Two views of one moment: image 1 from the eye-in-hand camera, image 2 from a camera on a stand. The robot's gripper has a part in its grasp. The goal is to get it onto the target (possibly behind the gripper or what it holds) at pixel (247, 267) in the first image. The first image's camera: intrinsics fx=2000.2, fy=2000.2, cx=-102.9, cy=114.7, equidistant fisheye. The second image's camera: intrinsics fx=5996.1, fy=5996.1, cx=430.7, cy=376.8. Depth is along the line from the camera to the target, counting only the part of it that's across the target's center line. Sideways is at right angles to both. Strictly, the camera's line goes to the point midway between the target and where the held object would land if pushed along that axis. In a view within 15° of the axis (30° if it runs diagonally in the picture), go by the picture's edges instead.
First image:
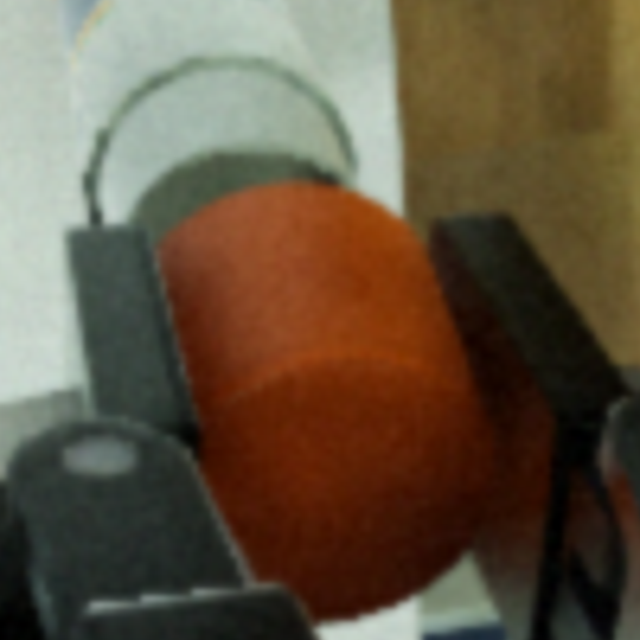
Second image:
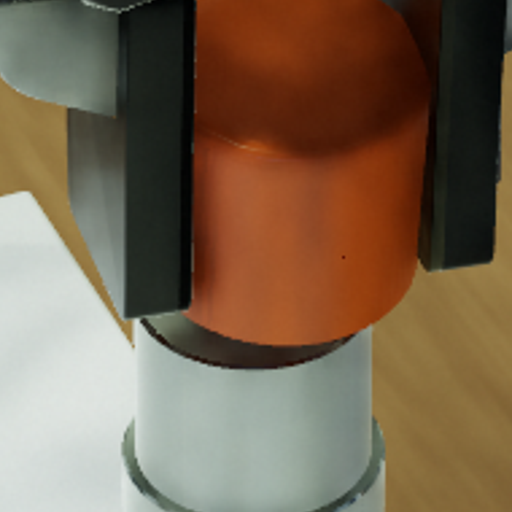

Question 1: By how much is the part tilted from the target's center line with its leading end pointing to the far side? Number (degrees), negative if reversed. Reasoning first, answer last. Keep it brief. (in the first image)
Leading end at (282, 318)
20 mm back along its center line: (319, 461)
If it were straight, that would be at (319, 432)
The difference has a component of 28.9 px to the far side
At about 10.93 px/mm, that's 28.9 / 10.93 = 2.6 mm
Its rear end leans asin(2.6 / 20) = 7° that way, so its leading end points to the near side
Answer: -7
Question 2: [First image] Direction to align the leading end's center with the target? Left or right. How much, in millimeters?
1.6 mm left
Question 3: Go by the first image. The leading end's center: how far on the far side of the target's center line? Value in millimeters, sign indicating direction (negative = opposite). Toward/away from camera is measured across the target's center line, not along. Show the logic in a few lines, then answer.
The first image: leading end at (282, 318), target at (247, 267)
The second image: leading end at (280, 250), target at (253, 297)
Let g be the gap along the axis, d the offset away from the first image's camera, and s the offset to the right in the first image
s ≈ 1.6 mm
In the first image it looks 5.1 mm out along the axis: 0.44 g + 0.9 d - 0.01 s = 5.1
In the second image it looks 4.7 mm out along the axis: 0.8 g - 0.5 d + 0.34 s = 4.7
Solving: g = 6.7 mm, d = 2.4 mm
Answer: +2.4
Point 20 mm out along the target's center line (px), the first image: (279, 372)
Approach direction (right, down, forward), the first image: [0.03, -0.35, 0.94]
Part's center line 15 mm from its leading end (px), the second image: (287, 139)
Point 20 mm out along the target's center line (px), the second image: (252, 134)
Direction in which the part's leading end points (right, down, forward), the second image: [-0.07, 0.70, 0.71]
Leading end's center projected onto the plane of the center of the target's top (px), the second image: (280, 304)
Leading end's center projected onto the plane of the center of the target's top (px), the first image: (271, 285)
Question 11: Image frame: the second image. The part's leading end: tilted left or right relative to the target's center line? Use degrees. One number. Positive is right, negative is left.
-3
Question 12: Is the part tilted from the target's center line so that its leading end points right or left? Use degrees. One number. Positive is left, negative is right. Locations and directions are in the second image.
+3
